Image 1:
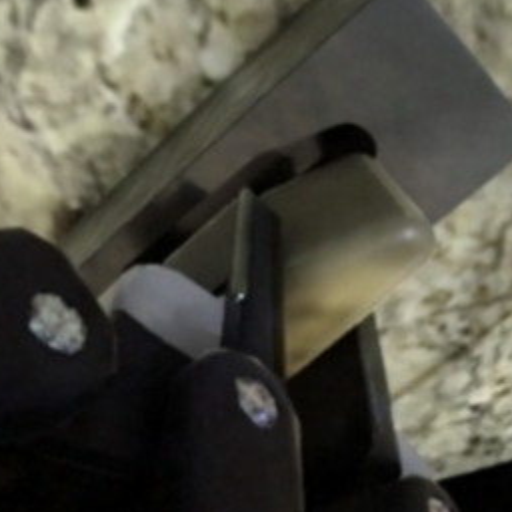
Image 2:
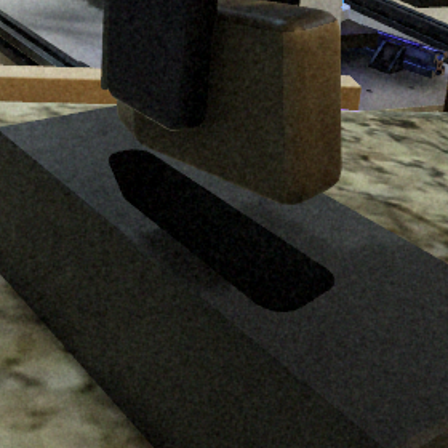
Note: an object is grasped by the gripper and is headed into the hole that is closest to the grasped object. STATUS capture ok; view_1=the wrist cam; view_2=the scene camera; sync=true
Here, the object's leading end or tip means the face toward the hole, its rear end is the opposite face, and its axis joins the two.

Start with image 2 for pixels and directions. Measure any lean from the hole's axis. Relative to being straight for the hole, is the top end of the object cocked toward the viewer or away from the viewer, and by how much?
Away from the viewer, 6°
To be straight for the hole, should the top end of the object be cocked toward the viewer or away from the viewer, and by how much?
Toward the viewer, 6°
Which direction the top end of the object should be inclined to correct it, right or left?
It should be inclined to the right.
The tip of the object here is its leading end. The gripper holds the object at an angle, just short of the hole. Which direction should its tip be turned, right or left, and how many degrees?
Left, 7 degrees
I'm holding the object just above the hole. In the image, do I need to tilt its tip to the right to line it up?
No
